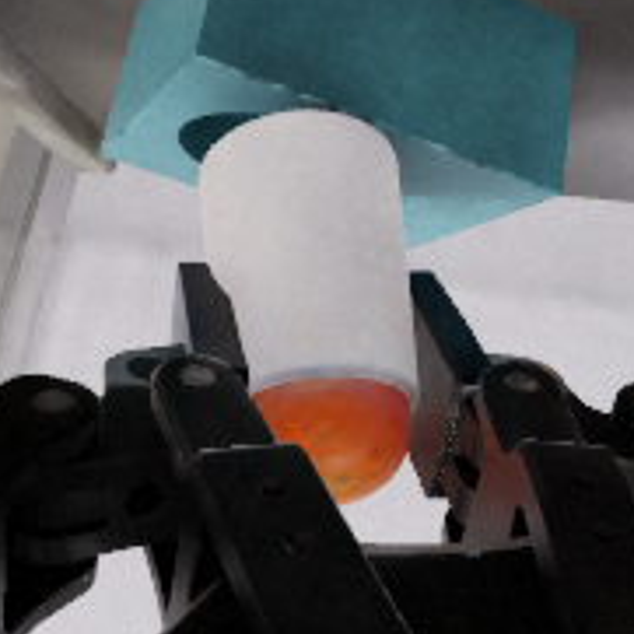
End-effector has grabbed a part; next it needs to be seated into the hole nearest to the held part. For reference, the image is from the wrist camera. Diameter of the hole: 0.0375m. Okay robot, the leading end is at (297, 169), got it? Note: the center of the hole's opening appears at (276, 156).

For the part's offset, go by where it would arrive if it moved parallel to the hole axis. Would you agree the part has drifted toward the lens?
Yes

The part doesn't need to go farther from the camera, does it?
Yes, it does.

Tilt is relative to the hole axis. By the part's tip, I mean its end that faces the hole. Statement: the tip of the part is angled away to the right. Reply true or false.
false

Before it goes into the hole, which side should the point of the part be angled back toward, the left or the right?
It should be angled back toward the right.

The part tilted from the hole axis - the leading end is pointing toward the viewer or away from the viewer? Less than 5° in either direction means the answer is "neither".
Away

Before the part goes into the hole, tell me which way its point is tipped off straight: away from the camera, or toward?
Away
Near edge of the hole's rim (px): (282, 117)
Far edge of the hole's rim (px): (270, 189)
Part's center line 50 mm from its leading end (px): (321, 441)
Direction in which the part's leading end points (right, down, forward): [0.03, -0.84, 0.55]
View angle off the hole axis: 69°
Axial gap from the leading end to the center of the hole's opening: 5.9 mm
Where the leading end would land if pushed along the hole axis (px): (303, 138)
